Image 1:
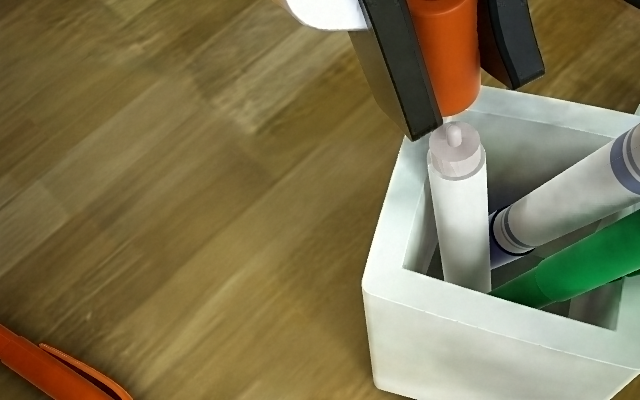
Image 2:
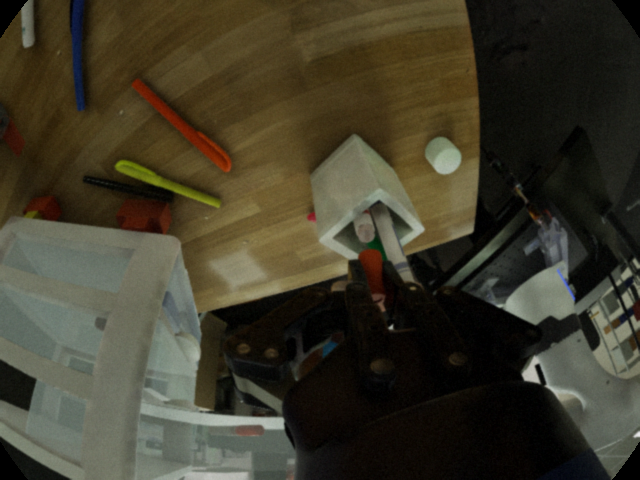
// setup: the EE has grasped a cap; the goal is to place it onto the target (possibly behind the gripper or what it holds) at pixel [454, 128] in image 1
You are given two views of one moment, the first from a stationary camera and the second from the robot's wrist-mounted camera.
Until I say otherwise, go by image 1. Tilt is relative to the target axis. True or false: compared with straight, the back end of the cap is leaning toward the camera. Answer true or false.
true
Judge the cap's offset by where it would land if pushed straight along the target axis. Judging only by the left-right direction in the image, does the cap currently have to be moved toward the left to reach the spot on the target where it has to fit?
No
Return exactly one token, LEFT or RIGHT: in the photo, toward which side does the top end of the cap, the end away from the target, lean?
LEFT
